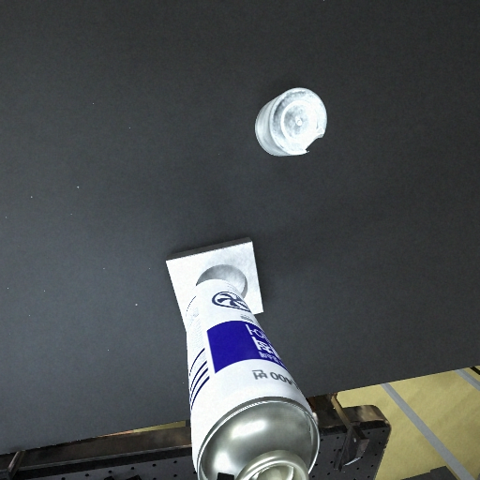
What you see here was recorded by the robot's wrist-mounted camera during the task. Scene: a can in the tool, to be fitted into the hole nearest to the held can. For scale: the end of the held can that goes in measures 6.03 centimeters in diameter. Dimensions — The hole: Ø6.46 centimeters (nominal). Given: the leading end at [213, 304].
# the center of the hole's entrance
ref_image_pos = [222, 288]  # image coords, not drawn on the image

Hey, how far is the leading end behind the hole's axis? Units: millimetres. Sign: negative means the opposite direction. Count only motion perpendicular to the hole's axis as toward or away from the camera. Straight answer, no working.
-4.2
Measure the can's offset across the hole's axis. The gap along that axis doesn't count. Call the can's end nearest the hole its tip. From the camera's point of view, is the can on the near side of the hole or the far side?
The near side.
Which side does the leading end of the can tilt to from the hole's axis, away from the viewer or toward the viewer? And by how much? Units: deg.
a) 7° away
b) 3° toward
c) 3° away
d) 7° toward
a
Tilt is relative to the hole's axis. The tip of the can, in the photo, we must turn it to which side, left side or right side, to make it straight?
right
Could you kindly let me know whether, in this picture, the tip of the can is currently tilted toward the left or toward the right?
The tip is tilted toward the left.
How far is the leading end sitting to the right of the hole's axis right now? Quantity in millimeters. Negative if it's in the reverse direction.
-12.9
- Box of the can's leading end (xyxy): [186, 278, 240, 329]
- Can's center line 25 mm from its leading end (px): [217, 314]
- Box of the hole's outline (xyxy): [195, 264, 247, 312]
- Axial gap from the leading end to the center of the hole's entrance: 35.8 mm
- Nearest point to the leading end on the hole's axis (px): [226, 304]
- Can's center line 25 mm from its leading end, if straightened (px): [216, 317]
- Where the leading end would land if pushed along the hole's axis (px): [211, 288]
